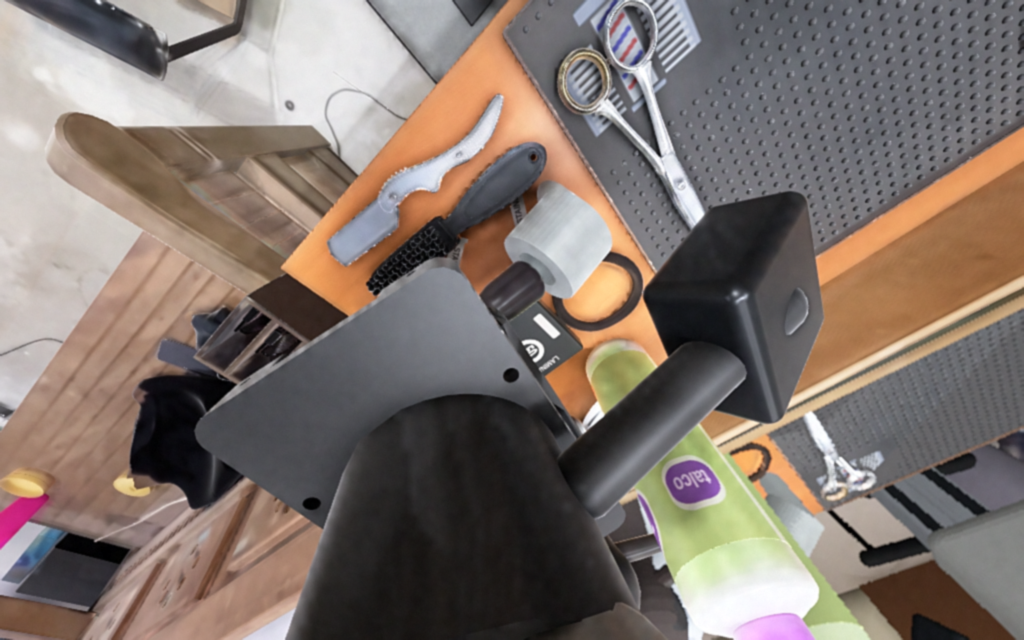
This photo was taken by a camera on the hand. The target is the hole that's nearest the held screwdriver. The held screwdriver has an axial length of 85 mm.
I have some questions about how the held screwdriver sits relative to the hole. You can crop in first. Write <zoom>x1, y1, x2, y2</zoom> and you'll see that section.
<zoom>470, 250, 580, 360</zoom>
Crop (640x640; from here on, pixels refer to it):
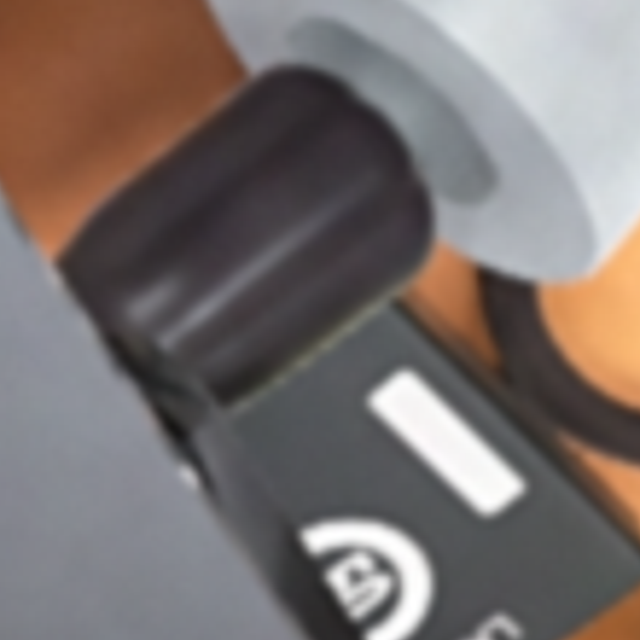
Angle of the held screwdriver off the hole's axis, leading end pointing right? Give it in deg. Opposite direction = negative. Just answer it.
11
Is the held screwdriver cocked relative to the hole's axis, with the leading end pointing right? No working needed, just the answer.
yes
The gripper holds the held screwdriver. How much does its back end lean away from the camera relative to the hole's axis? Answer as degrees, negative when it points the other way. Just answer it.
-2
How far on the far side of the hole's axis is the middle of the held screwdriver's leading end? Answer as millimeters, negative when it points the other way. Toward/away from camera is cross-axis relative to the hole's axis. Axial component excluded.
-0.4
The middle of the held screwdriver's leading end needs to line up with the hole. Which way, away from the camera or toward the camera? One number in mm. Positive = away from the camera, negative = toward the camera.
0.4
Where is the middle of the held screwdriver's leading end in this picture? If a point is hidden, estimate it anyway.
[378, 143]
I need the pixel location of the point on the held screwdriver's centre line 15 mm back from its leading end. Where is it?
[261, 235]
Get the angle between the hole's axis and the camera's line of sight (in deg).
71
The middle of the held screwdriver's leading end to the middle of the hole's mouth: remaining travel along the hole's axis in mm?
3.3 mm
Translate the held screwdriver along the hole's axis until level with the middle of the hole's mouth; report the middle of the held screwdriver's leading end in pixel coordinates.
[400, 118]
